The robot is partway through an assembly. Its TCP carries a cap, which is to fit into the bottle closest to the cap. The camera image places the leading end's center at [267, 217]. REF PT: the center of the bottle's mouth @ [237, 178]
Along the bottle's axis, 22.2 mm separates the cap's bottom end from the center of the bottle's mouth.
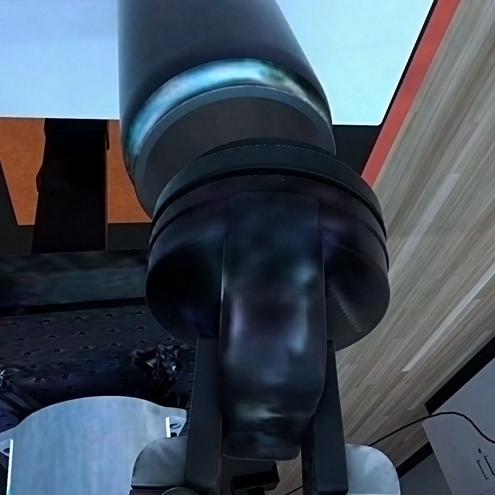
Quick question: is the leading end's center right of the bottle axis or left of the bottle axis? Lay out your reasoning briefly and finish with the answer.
Leading end at [267, 217], bottle at [237, 178]
Gap along the axis ≈ 22.2 mm
Pushed straight in, it lands at [254, 175]
Its miss has a component of 17.2 px right
Scale that way ≈ 2.62 px/mm
Offset = 17.2 / 2.62 = 6.6 mm
Answer: right
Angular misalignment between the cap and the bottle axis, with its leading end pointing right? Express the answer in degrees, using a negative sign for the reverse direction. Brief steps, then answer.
Leading end at [267, 217]
50 mm back along its center line: [265, 345]
If it were straight, that would be at [304, 342]
The difference has a component of 38.5 px left
At about 3.5 px/mm, that's 38.5 / 3.5 = 11.0 mm
Its back end leans asin(11.0 / 50) = 13° that way, so its leading end points right
Answer: 13
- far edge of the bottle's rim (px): [254, 235]
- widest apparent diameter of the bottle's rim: 186 px
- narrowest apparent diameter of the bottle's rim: 139 px
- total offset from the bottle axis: 6.7 mm
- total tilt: 13°
